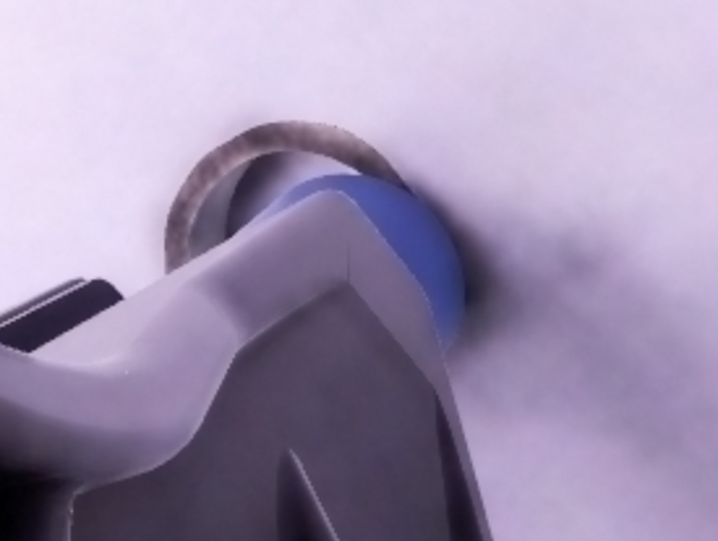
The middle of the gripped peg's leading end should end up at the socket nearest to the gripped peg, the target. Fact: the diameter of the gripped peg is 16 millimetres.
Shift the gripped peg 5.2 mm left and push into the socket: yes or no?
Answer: No. Tilt the gripped peg's back end 3 degrees left, pivoting on its leading end. Then make that move, and guide it straight in.
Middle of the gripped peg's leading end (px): (355, 282)
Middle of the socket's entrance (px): (299, 270)
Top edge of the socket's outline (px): (299, 149)
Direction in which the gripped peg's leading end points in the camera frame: [0.30, -0.12, 0.95]
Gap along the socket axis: 2.9 mm
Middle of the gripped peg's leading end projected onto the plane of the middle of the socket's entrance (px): (368, 272)
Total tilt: 4 degrees
